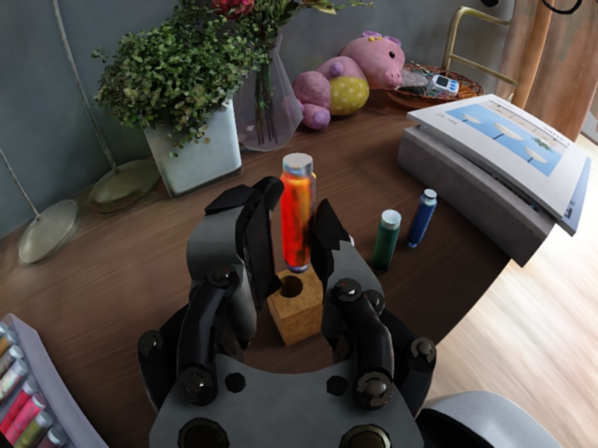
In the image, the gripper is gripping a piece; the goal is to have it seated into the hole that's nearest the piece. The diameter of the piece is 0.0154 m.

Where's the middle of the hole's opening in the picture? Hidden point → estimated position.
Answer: [289, 286]

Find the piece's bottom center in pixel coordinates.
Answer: [297, 265]

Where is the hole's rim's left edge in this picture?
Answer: [276, 287]

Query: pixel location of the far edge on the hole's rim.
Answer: [289, 275]

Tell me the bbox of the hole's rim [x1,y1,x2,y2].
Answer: [276, 275, 302, 297]

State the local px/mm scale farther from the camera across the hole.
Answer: 1.4

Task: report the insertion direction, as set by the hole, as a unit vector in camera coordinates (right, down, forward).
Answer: [0.02, 0.69, 0.72]

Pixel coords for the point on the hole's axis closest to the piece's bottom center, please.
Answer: [287, 265]

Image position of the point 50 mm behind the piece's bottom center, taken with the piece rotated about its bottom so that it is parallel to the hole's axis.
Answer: [294, 194]

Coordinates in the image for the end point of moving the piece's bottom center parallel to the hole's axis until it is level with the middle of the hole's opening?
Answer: [298, 285]

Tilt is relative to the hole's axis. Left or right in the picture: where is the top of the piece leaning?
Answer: Right

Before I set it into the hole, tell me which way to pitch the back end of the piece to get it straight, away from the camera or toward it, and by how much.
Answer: Toward the camera by 7°

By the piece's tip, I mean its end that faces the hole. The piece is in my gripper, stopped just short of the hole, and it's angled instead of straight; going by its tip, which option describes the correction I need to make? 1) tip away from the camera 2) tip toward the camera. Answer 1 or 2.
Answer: 1
